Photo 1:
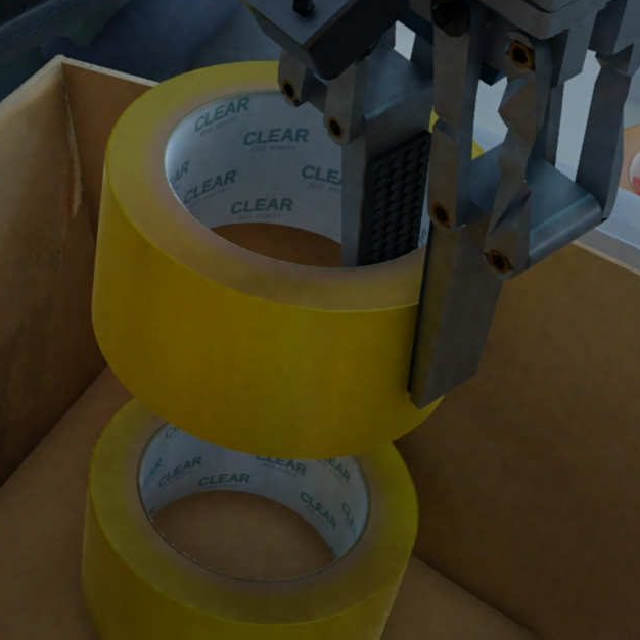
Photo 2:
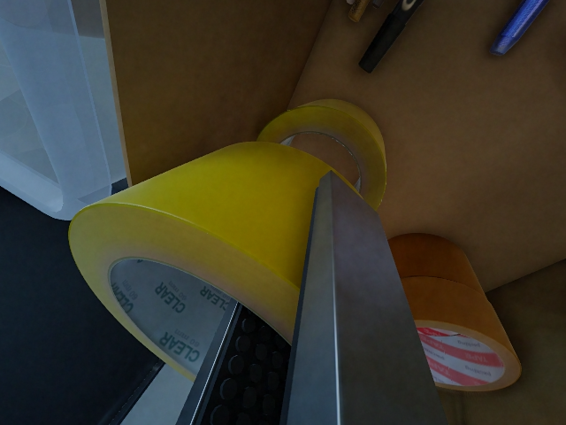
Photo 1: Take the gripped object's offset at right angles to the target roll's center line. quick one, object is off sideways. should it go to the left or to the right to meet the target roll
to the right
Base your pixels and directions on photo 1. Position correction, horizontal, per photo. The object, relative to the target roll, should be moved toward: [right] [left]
Right
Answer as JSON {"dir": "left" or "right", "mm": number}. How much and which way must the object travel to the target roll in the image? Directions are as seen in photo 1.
{"dir": "right", "mm": 5.1}
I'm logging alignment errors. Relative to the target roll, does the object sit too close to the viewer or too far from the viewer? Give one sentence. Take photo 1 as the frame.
It sits too far from the viewer.
